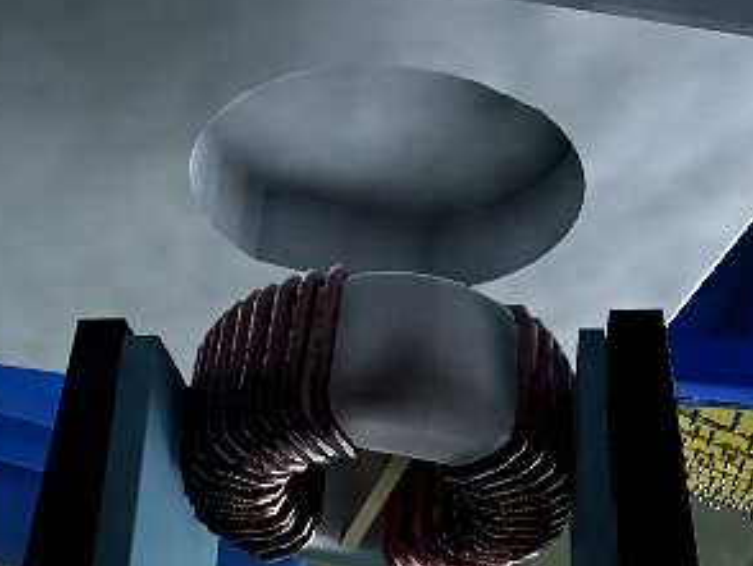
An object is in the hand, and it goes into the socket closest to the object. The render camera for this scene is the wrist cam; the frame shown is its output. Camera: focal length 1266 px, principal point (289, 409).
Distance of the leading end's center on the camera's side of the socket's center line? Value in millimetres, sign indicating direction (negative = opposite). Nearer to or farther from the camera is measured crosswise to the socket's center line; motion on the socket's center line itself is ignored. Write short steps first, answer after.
Leading end at (383, 363), socket at (384, 194)
Gap along the axis ≈ 20.2 mm
Pushed straight in, it lands at (396, 193)
Its miss has a component of 2.3 px toward the camera
Scale that way ≈ 5.48 px/mm
Offset = 2.3 / 5.48 = 0.4 mm
So: 0.4
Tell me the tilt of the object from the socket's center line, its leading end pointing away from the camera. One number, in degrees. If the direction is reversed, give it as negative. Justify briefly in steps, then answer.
Leading end at (383, 363)
10 mm back along its center line: (377, 451)
If it were straight, that would be at (376, 456)
The difference has a component of 4.6 px toward the camera
At about 4.12 px/mm, that's 4.6 / 4.12 = 1.1 mm
Its back end leans asin(1.1 / 10) = 6° that way, so its leading end points away from the camera
So: 6
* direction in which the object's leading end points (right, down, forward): [0.09, -0.85, 0.52]
